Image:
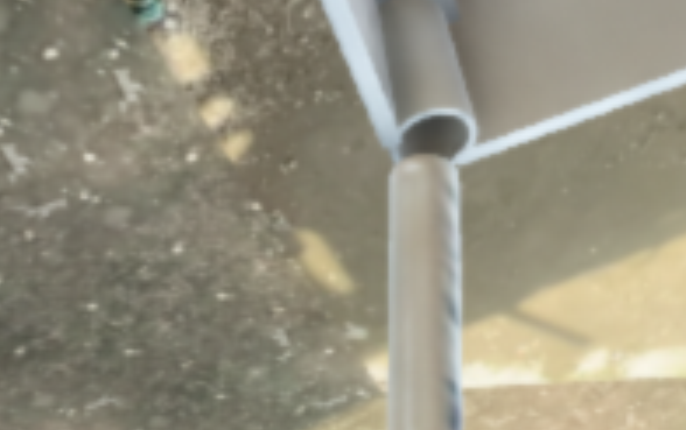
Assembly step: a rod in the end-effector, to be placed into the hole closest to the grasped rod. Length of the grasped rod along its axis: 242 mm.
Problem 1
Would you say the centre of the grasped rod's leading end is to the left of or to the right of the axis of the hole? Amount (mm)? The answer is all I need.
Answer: left, 3.7 mm

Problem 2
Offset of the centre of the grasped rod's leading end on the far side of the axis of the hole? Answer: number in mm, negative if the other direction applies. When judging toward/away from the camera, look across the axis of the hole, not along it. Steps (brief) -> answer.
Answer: Leading end at [424, 176], hole at [433, 141]
Gap along the axis ≈ 3.4 mm
Pushed straight in, it lands at [420, 163]
Its miss has a component of 17.0 px to the far side
Scale that way ≈ 3.26 px/mm
Offset = 17.0 / 3.26 = 5.2 mm
Answer: 5.2

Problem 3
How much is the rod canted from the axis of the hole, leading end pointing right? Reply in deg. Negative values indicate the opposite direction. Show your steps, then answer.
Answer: Leading end at [424, 176]
50 mm back along its center line: [425, 387]
If it were straight, that would be at [479, 382]
The difference has a component of 54.0 px left
At about 5.23 px/mm, that's 54.0 / 5.23 = 10.3 mm
Its tail end leans asin(10.3 / 50) = 12° that way, so its leading end points right
Answer: 12

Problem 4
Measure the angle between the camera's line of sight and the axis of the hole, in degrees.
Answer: 50°
